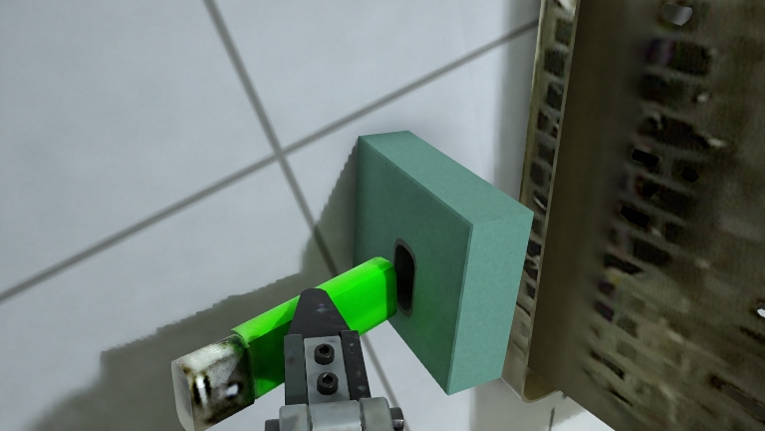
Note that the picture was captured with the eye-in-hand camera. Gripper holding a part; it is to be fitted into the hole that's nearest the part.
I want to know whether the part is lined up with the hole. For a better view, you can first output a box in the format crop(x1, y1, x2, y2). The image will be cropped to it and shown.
crop(160, 91, 500, 431)
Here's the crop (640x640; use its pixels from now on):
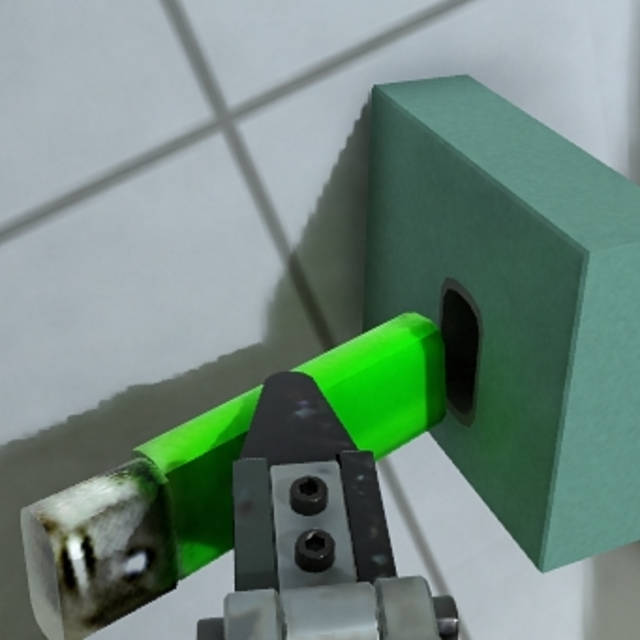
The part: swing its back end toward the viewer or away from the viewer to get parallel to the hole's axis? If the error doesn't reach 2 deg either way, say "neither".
away
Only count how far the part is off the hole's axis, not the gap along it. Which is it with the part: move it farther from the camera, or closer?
Move it closer to the camera, 5.0 mm.
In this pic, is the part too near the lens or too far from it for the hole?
Too far
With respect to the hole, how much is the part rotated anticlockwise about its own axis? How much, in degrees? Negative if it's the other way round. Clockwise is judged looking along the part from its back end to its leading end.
6
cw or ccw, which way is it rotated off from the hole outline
ccw
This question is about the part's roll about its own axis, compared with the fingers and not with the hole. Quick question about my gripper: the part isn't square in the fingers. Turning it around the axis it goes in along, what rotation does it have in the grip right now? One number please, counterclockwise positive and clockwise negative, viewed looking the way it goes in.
8°
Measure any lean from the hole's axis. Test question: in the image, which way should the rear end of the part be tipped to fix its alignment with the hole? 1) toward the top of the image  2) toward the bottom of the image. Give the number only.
1
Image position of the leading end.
[423, 367]
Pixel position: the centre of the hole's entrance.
[457, 352]
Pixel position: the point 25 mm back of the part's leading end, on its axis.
[325, 419]
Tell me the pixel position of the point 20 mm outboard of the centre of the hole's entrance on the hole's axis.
[364, 375]
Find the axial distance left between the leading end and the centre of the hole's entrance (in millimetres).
5.6
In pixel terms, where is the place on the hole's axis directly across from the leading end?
[432, 358]
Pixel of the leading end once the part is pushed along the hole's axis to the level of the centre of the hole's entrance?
[448, 361]
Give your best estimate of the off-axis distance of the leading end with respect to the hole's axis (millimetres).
5.2
